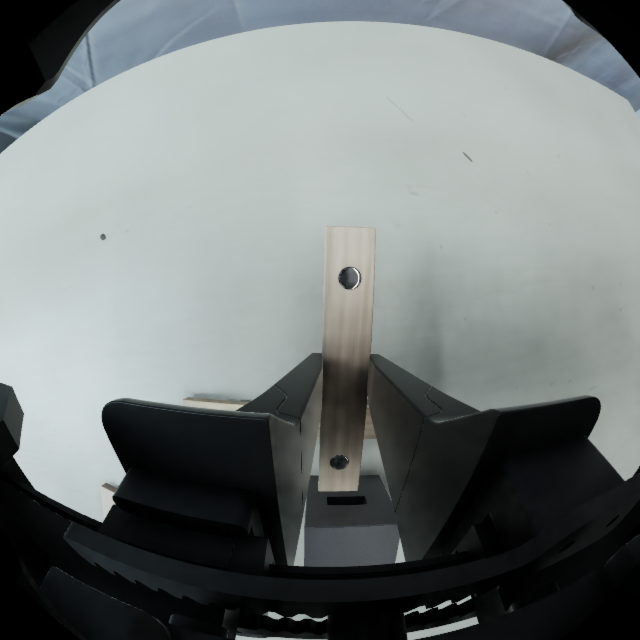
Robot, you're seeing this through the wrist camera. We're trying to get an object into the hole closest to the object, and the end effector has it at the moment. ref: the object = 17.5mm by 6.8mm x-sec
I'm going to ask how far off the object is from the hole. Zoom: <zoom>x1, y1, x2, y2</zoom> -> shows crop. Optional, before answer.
<zoom>190, 340, 440, 590</zoom>
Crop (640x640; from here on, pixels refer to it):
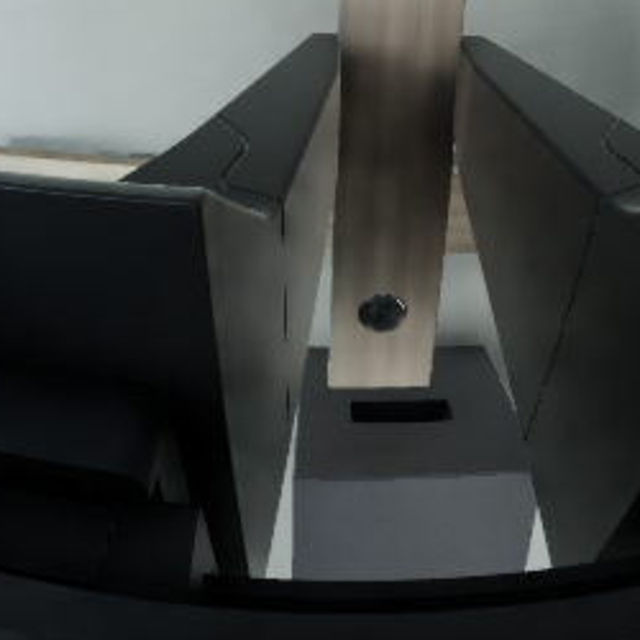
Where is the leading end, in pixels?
[378, 376]
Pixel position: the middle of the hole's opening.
[401, 411]
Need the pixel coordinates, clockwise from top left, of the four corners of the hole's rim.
[350, 401], [447, 399], [454, 421], [351, 423]
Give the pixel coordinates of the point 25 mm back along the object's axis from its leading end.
[386, 264]
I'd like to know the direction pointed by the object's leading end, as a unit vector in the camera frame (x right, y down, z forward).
[-0.02, 0.99, 0.17]
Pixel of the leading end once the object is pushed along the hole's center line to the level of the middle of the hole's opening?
[375, 433]
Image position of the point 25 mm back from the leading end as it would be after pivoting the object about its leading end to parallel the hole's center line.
[384, 248]
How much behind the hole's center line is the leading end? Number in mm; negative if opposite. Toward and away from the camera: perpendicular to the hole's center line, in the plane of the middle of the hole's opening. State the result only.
-8.5
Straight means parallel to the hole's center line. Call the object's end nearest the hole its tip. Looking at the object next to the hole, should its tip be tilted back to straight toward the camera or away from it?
Its tip should be tilted back toward the camera.
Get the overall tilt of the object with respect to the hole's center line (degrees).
13
